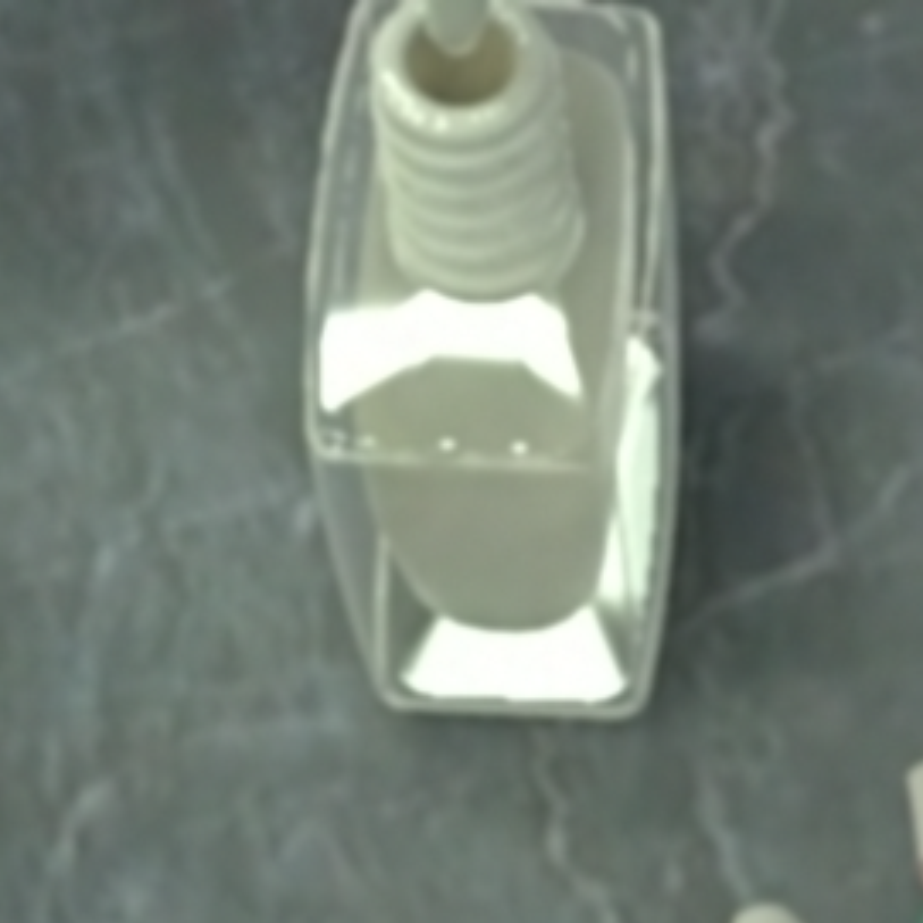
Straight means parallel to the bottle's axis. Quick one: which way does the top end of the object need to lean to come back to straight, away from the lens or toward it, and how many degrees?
Away from the lens, 8°
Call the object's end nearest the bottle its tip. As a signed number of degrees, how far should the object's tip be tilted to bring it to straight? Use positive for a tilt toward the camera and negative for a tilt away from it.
+8°
